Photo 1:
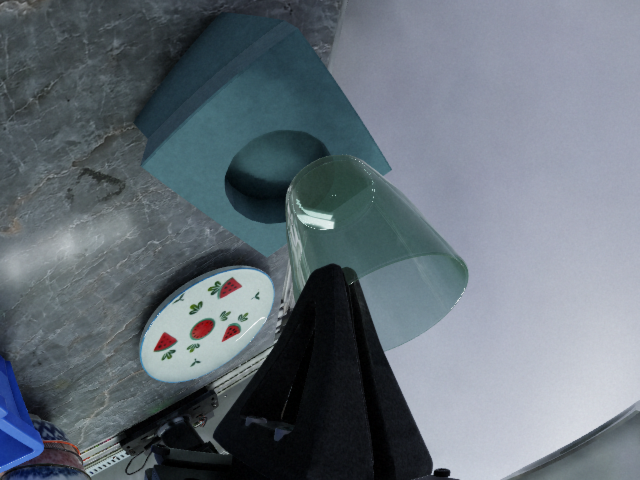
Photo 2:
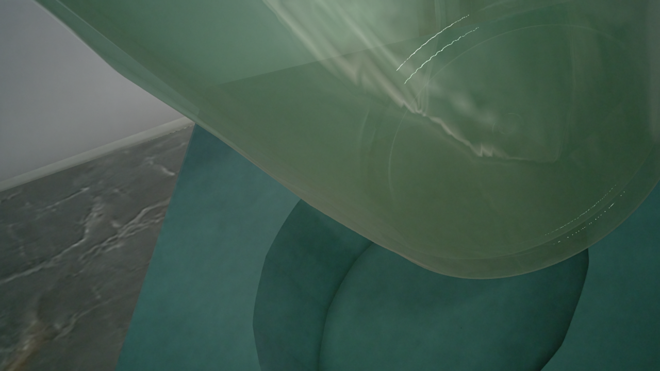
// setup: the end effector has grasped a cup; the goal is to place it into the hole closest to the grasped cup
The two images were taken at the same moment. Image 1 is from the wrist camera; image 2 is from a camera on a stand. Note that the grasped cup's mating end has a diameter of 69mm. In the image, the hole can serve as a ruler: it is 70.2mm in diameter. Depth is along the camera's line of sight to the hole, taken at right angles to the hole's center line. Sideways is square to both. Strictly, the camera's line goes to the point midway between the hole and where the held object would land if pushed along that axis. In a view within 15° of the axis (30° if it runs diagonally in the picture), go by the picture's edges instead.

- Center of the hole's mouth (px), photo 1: (281, 180)
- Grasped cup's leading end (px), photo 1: (331, 194)
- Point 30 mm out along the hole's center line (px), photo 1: (292, 211)
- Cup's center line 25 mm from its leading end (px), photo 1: (344, 219)
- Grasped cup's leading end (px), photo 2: (512, 134)
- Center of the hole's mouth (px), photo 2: (406, 268)
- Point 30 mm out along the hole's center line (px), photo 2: (329, 186)
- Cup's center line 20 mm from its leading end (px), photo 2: (468, 67)
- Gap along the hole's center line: 10.8 mm
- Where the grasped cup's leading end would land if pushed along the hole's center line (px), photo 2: (531, 166)
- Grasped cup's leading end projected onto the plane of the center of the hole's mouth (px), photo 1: (326, 184)

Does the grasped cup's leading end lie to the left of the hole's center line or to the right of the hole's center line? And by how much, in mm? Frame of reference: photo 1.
25.3 mm right

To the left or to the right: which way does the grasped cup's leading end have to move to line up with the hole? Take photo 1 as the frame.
Left

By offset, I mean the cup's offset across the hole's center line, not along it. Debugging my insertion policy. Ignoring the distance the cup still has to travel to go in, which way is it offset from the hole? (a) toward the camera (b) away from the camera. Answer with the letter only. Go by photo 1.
b

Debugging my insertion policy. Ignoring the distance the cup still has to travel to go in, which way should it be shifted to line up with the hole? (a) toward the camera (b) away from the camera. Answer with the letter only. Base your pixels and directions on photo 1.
a

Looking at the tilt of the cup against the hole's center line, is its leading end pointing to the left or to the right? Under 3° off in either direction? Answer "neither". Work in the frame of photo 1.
neither

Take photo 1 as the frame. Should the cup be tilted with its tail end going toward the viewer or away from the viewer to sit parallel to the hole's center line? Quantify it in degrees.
1° away
